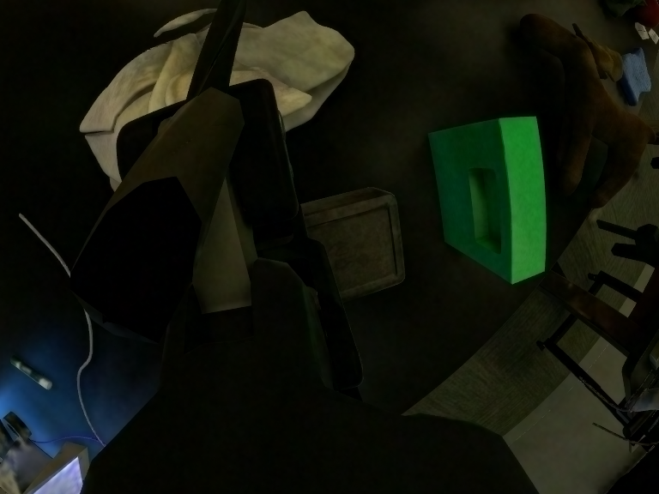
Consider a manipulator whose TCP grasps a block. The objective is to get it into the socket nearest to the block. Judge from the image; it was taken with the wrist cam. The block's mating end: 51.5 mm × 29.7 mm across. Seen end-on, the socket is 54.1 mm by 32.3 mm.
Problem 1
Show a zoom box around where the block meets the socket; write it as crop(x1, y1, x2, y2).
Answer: crop(290, 40, 590, 340)
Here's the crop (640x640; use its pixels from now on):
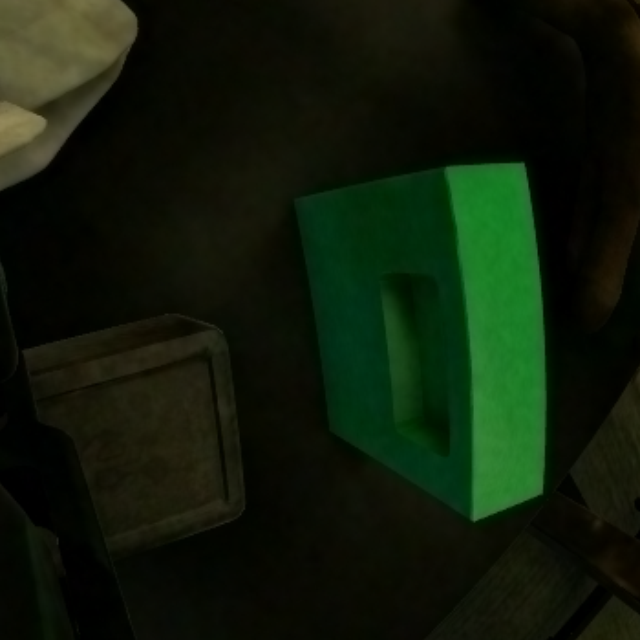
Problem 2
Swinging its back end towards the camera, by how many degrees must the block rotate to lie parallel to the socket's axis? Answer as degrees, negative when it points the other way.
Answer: -9
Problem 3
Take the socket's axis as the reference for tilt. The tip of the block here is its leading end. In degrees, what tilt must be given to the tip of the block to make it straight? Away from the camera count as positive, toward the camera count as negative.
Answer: -9°
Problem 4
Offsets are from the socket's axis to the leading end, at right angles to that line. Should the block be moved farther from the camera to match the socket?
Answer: Yes
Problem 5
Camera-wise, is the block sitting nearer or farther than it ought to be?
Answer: nearer
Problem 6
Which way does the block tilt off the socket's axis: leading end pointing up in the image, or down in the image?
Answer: Up
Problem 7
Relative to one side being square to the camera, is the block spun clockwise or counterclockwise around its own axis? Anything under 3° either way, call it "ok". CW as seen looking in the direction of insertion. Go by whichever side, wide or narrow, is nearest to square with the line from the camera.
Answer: Clockwise
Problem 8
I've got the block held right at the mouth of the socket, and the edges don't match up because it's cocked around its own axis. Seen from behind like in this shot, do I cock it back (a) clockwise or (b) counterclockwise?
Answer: b
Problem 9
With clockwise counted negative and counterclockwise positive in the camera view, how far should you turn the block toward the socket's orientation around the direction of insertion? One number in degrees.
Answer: +5°
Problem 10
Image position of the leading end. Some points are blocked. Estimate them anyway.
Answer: (218, 409)
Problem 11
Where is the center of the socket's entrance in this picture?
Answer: (415, 361)
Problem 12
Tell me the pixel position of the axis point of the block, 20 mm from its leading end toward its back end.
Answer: (148, 430)
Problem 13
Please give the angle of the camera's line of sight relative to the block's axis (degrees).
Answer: 68
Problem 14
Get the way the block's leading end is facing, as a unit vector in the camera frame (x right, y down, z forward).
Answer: [0.95, -0.27, 0.16]
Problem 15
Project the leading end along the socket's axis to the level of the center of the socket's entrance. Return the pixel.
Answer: (425, 359)
